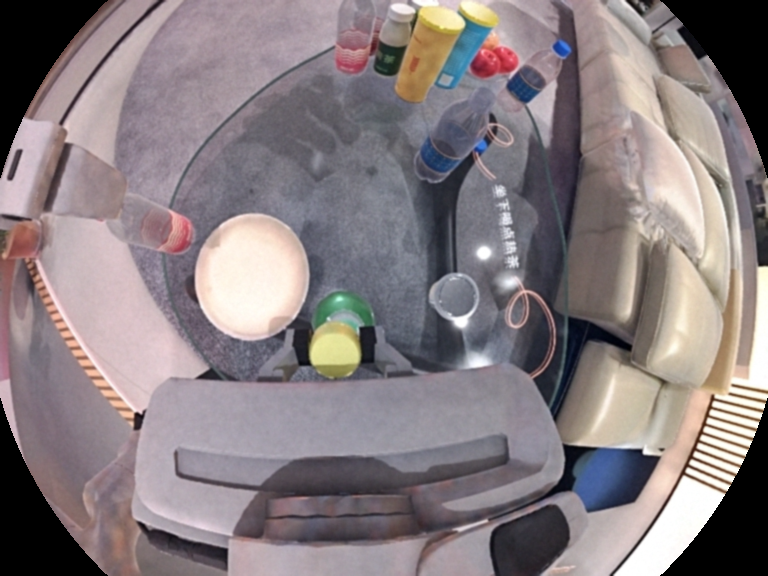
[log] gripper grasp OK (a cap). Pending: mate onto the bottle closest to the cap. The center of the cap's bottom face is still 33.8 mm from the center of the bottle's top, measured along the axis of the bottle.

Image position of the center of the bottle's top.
(344, 332)

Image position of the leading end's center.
(335, 344)

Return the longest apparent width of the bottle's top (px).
34 px

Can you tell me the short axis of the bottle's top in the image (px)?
33 px

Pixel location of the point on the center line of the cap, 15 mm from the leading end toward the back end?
(335, 353)

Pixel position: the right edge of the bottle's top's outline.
(361, 332)

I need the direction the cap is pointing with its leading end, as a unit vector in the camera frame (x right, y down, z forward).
[-0.14, -0.14, 0.98]

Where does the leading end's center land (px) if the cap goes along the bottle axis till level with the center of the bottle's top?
(336, 336)

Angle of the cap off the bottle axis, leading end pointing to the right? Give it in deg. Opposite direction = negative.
1

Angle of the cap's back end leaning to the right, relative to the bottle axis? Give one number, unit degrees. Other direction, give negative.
-1

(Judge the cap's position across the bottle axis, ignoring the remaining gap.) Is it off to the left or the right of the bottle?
left

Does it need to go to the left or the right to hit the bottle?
right

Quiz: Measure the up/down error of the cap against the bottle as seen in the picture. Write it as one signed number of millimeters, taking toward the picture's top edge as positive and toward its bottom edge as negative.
-2.6 mm

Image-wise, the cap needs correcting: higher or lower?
Higher

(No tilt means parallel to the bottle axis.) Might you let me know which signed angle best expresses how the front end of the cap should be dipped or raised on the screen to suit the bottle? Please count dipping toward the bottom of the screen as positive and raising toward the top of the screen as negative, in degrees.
+9°

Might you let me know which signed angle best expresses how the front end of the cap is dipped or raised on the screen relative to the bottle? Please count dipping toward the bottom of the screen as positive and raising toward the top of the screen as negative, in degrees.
-9°

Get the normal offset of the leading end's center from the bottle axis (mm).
6.6 mm
